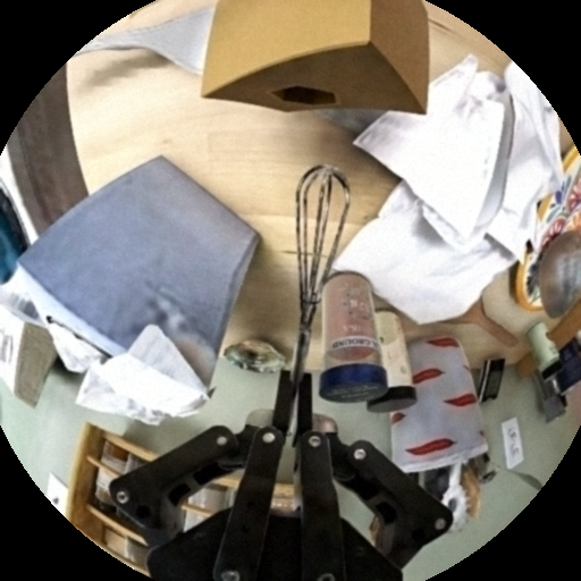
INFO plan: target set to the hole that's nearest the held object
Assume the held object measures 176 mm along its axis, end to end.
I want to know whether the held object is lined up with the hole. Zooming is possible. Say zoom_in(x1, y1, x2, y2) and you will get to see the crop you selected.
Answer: zoom_in(190, 0, 540, 350)
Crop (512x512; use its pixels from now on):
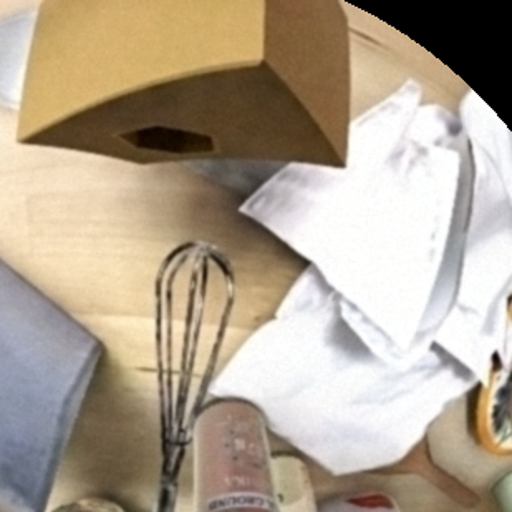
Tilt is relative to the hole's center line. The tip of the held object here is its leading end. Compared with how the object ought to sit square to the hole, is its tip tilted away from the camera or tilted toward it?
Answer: Away from the camera
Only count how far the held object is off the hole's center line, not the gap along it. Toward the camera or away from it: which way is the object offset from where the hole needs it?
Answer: Toward
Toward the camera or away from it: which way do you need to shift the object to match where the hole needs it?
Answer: Away
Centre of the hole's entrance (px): [169, 141]
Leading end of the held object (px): [203, 241]
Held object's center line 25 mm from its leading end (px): [188, 349]
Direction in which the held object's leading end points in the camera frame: [0.10, -0.87, -0.49]
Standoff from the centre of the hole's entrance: 24 mm
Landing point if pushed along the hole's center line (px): [214, 141]
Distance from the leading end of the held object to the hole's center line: 11 mm
